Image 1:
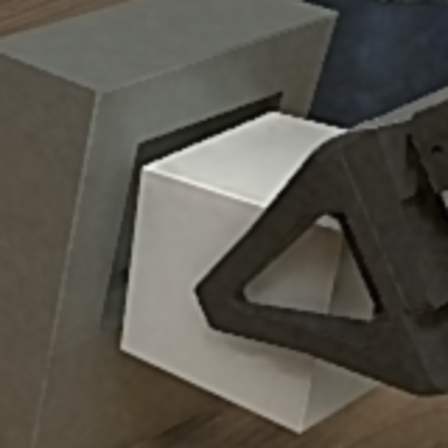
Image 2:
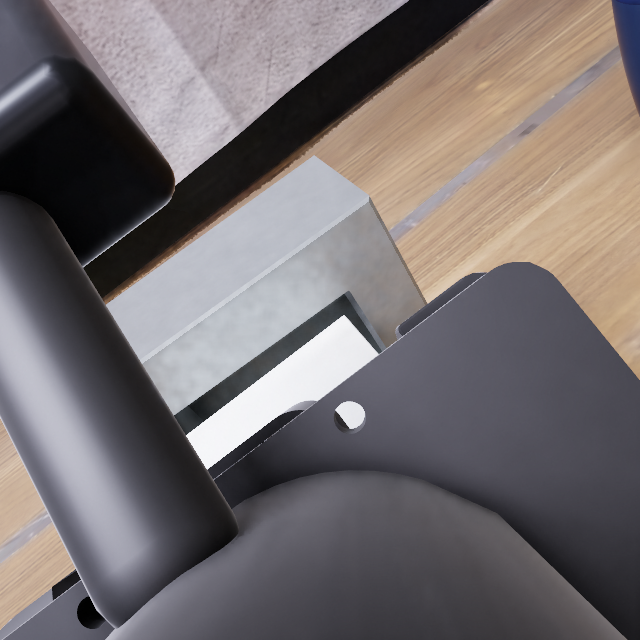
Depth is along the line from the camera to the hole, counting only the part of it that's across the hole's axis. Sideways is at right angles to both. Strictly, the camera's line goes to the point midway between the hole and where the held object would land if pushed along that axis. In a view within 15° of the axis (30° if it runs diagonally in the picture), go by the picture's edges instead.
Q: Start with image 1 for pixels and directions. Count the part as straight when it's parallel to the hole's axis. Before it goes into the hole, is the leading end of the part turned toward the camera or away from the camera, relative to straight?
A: away
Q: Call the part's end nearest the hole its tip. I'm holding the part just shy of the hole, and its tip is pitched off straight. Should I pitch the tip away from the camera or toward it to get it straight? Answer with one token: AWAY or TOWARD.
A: TOWARD
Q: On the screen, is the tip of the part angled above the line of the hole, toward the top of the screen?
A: No
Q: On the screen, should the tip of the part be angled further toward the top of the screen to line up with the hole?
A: Yes
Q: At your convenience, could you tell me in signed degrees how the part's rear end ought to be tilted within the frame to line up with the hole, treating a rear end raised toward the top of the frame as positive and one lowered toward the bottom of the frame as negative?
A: -5°
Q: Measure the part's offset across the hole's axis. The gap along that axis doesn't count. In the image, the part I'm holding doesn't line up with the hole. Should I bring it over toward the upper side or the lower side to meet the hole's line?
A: upper
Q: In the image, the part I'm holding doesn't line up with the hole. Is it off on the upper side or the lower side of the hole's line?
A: lower
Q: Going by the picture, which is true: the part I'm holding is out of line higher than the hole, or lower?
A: lower
